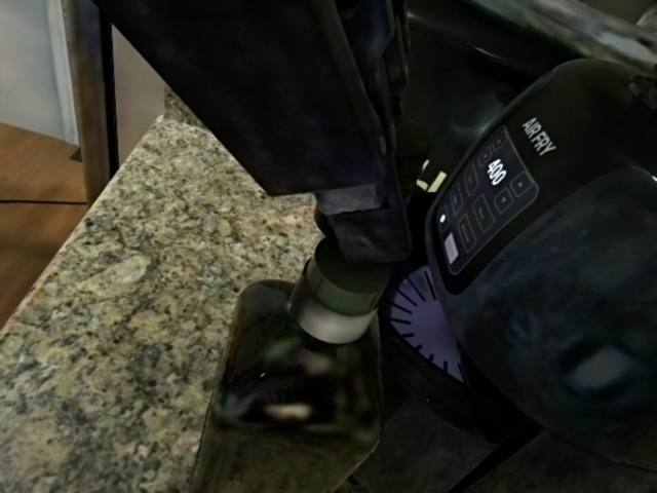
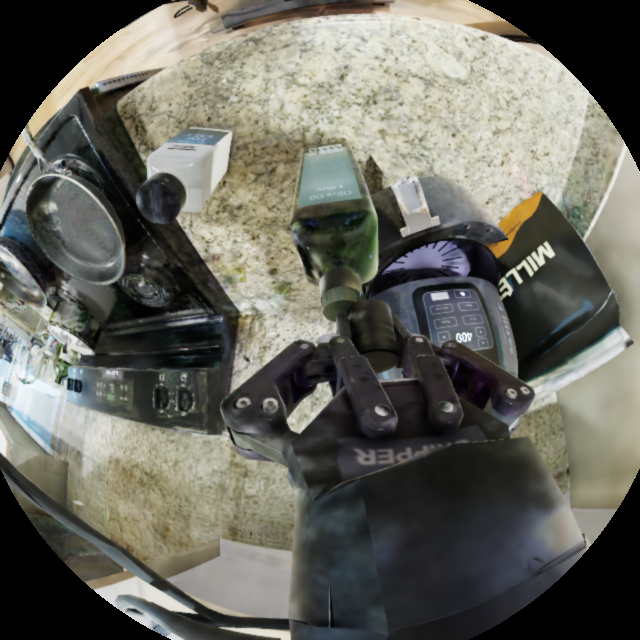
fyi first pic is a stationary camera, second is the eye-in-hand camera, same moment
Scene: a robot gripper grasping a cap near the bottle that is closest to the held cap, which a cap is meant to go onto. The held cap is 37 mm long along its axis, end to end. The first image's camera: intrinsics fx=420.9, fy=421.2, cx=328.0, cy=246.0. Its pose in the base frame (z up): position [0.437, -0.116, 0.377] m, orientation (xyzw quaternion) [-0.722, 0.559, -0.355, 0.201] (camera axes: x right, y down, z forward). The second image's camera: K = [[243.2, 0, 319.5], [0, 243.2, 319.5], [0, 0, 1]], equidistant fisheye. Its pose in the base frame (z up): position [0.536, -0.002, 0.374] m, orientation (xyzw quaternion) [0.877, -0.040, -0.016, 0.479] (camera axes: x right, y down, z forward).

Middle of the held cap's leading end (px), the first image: (355, 220)

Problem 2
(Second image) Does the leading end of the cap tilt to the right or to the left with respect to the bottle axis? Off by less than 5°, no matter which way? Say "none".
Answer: none
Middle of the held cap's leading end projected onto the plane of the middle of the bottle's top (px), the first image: (351, 228)
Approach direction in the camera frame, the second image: [-0.01, -0.84, 0.54]
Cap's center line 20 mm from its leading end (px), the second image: (371, 339)

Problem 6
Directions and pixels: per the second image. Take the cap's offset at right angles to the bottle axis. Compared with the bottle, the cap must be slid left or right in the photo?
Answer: Left
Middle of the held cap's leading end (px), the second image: (368, 314)

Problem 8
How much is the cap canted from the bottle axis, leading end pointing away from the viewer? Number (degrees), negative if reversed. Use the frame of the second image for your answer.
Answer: 5

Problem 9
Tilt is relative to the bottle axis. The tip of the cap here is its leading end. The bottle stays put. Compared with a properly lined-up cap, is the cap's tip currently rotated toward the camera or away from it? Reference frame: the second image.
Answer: The tip is rotated 5° away from the camera.
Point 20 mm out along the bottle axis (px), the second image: (344, 337)
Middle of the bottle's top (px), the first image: (353, 262)
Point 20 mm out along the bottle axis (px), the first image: (373, 219)
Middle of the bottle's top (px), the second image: (342, 312)
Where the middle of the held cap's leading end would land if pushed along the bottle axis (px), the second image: (367, 308)
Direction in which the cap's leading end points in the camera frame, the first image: [-0.20, 0.70, 0.69]
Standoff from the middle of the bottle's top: 0.45 cm

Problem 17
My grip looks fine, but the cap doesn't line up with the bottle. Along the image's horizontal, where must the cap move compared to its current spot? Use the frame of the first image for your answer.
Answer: To the right of it.

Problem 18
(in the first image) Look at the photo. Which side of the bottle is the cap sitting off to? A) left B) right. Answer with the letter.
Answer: A

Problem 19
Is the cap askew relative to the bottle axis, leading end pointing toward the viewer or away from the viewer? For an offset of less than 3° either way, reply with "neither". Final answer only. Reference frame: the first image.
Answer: neither

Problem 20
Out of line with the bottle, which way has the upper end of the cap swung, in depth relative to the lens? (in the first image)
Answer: Toward the lens
